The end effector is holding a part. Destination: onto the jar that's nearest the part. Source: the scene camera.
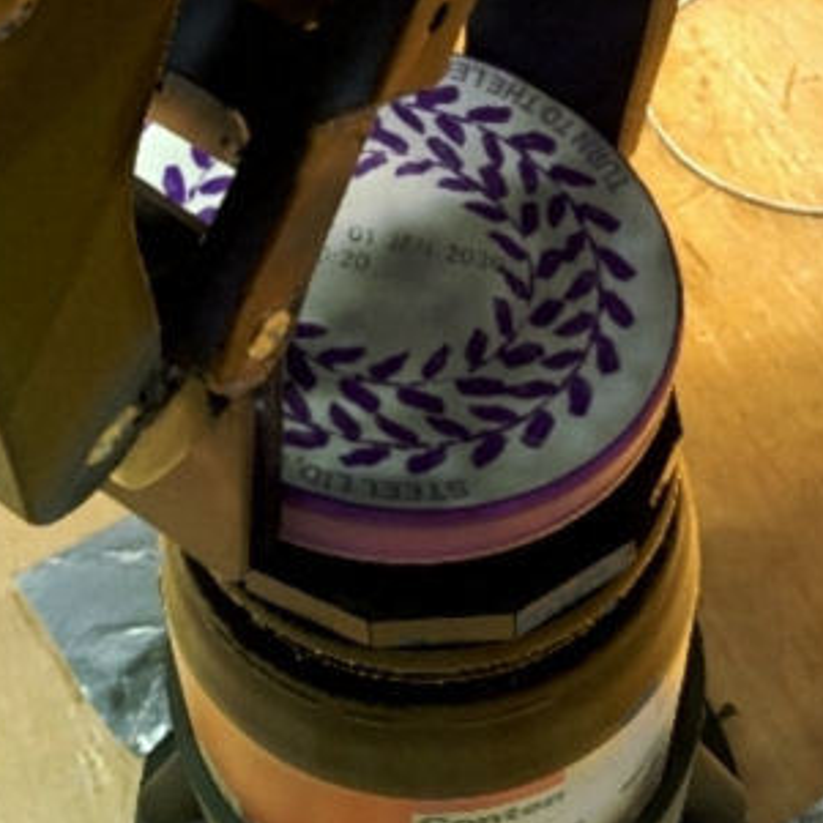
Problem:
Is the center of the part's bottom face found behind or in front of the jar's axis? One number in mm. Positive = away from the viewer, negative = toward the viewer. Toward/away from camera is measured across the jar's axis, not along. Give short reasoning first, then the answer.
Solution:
Lower end at [382, 294], jar at [421, 389]
Gap along the axis ≈ 15.4 mm
Pushed straight on, it lands at [386, 372]
Its miss has a component of 17.9 px away from the viewer
Scale that way ≈ 7.07 px/mm
Offset = 17.9 / 7.07 = 2.5 mm
So: 2.5
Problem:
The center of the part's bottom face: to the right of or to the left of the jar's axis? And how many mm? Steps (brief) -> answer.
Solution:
Lower end at [382, 294], jar at [421, 389]
Gap along the axis ≈ 15.4 mm
Pushed straight on, it lands at [386, 372]
Its miss has a component of 34.4 px to the left
Scale that way ≈ 8.5 px/mm
Offset = 34.4 / 8.5 = 4.0 mm
So: 4.0 mm left
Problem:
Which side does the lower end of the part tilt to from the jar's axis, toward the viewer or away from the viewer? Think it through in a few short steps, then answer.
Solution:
Lower end at [382, 294]
10 mm back along its center line: [395, 240]
If it were straight, that would be at [379, 237]
The difference has a component of 1.9 px toward the viewer
At about 7.25 px/mm, that's 1.9 / 7.25 = 0.3 mm
Its rear end leans asin(0.3 / 10) = 2° that way, so its lower end points away from the viewer
So: Away
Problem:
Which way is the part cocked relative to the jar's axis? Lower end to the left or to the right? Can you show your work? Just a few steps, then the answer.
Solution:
Lower end at [382, 294]
10 mm back along its center line: [395, 240]
If it were straight, that would be at [379, 237]
The difference has a component of 16.1 px to the right
At about 9.32 px/mm, that's 16.1 / 9.32 = 1.7 mm
Its rear end leans asin(1.7 / 10) = 10° that way, so its lower end points to the left
So: Left
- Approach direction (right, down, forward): [0.06, 0.66, 0.75]
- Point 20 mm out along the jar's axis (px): [418, 285]
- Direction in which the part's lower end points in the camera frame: [-0.11, 0.63, 0.77]
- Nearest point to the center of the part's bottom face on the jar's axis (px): [419, 310]
